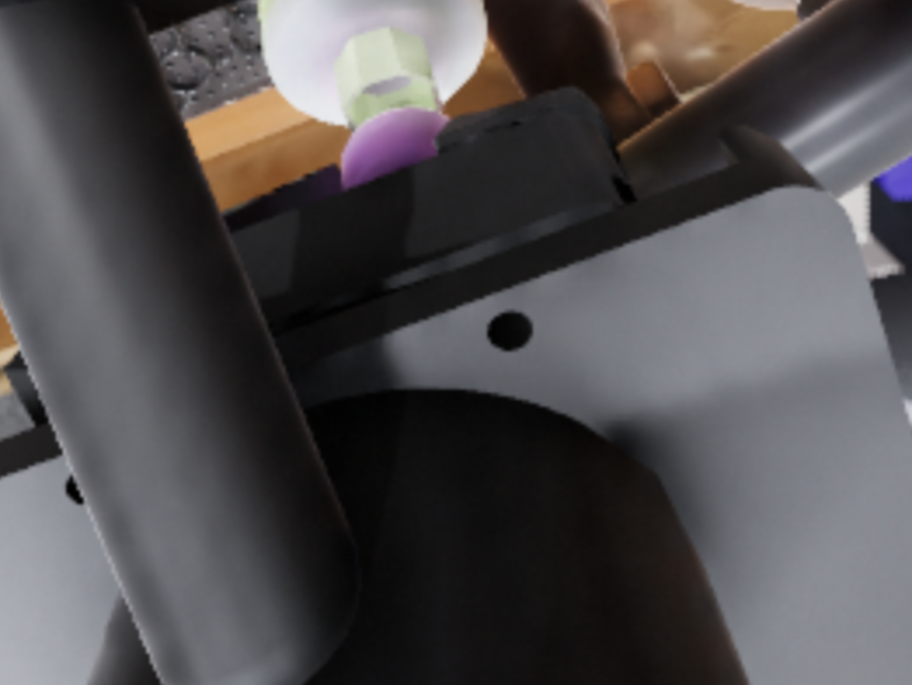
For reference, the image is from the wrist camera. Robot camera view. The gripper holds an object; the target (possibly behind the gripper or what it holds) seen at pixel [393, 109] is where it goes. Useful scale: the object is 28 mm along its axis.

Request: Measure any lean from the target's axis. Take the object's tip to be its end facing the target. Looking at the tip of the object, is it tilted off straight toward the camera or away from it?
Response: Away

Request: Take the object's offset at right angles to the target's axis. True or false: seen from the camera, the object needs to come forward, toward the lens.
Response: True
